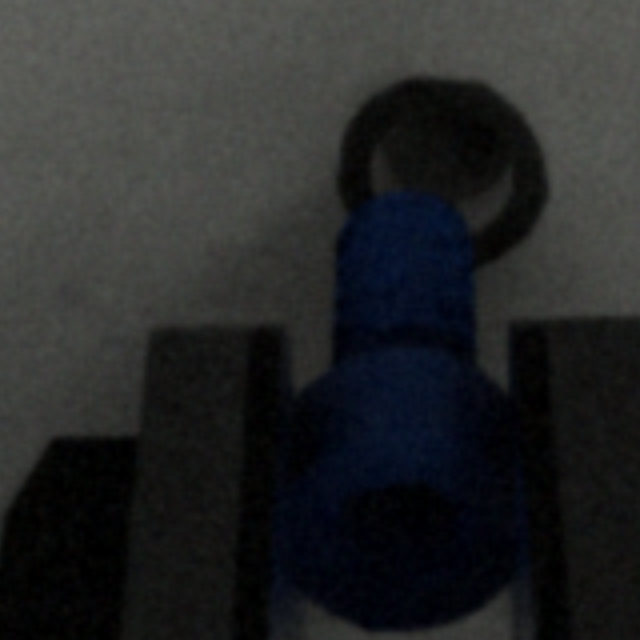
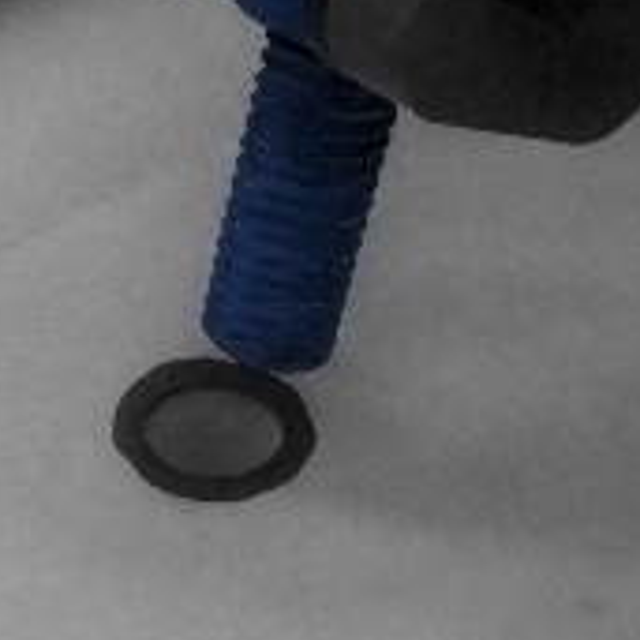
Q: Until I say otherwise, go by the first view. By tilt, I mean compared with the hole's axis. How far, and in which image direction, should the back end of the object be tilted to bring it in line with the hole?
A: 6° to the left

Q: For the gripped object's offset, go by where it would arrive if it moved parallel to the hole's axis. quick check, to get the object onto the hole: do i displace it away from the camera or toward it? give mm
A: toward the camera, 2 mm

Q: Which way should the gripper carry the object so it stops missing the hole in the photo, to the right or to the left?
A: It should carry it to the right.

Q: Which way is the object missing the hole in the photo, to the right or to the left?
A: It's missing it to the left.

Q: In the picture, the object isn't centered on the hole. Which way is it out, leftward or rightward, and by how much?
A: Leftward, 2 mm

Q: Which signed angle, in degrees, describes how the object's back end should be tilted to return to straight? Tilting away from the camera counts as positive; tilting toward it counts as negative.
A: -14°
